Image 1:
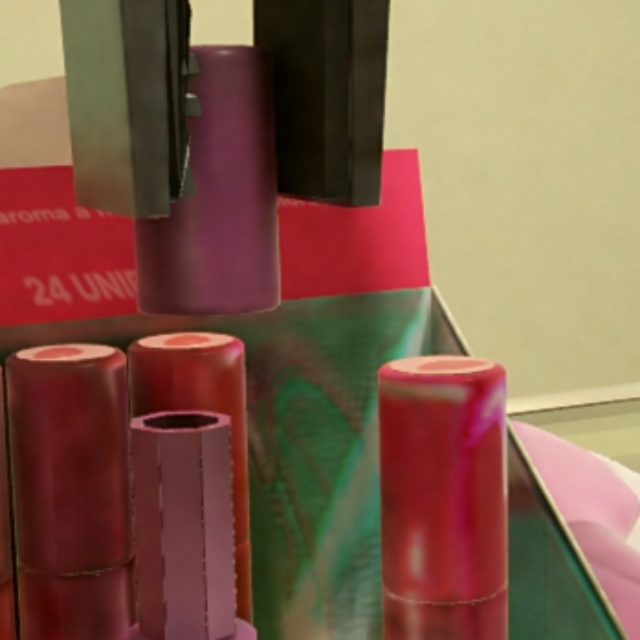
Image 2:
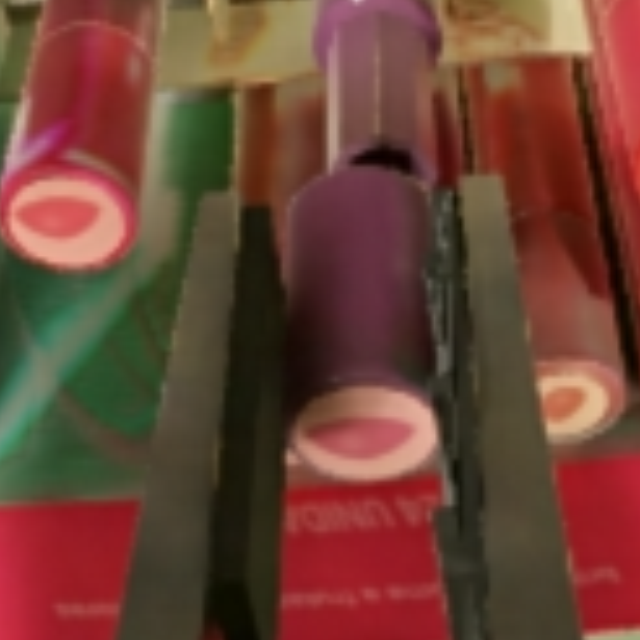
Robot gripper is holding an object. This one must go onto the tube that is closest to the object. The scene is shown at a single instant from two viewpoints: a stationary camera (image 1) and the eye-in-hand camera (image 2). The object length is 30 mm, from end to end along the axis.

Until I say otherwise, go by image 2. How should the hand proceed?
Tilt the object's tail end 2° towards the camera, pivoting on its leading end. Shift the object 2.2 mm right and 5.7 mm away from the camera. Then slide it straight on.
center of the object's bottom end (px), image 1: (209, 309)
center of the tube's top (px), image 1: (180, 421)
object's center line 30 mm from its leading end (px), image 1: (198, 50)
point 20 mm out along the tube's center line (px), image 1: (174, 257)
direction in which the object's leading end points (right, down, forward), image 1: [0.03, 0.99, 0.14]
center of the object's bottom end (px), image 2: (363, 221)
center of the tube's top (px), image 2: (382, 178)
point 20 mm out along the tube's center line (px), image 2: (386, 294)
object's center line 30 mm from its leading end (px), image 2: (365, 432)
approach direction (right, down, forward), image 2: [0.01, -0.54, 0.84]
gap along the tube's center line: 14.2 mm
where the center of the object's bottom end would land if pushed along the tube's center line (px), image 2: (362, 140)
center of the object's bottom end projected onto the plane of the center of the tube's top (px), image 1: (213, 427)
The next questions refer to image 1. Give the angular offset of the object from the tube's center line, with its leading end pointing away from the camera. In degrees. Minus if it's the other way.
-3
